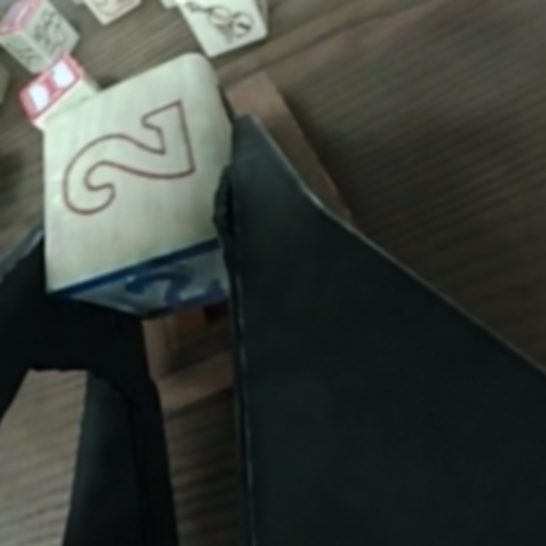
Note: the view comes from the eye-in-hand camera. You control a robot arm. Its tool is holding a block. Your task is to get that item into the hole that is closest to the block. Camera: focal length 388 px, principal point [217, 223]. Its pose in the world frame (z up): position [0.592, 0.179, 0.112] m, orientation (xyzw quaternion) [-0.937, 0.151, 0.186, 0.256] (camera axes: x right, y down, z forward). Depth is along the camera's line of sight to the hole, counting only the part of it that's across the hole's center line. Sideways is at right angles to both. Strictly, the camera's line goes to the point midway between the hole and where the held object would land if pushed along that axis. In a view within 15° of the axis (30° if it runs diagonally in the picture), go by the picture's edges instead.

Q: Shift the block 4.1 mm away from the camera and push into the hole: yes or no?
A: No. Swing the block's rear end 9° away from the camera, pivoting on its leading end. Twist it 8° counterclockwise, as seen from its rear end. Then make that move, and push it straight in.
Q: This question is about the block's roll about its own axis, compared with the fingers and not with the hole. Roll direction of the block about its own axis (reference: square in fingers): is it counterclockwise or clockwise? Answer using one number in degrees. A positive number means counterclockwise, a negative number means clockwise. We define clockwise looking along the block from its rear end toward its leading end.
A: 0
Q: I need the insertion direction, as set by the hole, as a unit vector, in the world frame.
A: [0.00, 0.00, -1.00]
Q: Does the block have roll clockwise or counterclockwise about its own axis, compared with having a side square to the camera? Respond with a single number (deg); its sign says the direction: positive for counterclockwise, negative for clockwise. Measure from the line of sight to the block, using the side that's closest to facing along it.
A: -34
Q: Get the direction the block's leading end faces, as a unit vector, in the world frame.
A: [-0.08, 0.13, -0.99]
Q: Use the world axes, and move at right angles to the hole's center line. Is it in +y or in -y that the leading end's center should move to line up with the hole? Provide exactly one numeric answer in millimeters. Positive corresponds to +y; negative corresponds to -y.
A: 3.5
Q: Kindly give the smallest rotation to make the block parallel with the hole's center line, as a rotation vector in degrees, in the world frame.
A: [-7, -4, 0]
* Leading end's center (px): [201, 232]
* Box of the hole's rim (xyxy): [155, 172, 304, 335]
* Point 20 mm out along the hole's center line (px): [179, 212]
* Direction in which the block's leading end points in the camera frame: [0.33, 0.34, 0.88]
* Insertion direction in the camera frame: [0.43, 0.42, 0.80]
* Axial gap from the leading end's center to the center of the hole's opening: 15.3 mm
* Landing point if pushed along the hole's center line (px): [230, 258]
